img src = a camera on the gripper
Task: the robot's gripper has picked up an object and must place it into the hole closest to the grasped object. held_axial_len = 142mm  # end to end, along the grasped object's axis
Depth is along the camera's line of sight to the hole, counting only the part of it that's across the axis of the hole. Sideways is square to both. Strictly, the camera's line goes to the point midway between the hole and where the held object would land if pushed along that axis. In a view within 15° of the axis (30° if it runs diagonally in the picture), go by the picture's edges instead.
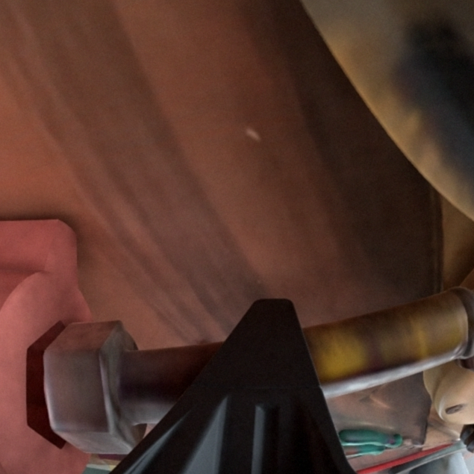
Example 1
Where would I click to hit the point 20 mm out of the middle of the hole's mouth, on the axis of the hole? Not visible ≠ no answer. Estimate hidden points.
(114, 391)
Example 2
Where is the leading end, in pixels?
(73, 388)
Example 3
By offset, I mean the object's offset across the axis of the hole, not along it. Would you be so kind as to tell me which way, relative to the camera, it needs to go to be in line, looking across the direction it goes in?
Away from the camera
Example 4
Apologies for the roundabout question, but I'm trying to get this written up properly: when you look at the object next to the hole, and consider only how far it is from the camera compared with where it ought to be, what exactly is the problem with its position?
It's too close to the camera
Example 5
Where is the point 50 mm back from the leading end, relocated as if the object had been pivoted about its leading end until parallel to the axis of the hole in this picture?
(231, 395)
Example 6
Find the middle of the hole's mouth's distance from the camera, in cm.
12.9 cm
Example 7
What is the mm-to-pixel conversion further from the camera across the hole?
1.5
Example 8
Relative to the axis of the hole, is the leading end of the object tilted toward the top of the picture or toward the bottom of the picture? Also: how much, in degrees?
Down, 6 degrees
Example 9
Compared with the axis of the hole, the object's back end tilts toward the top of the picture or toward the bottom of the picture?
Up
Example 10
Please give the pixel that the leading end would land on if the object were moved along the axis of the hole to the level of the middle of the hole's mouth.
(56, 386)
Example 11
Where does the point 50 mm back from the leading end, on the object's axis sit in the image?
(229, 378)
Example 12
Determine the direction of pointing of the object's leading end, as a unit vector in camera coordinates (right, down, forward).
[-0.99, 0.15, -0.07]
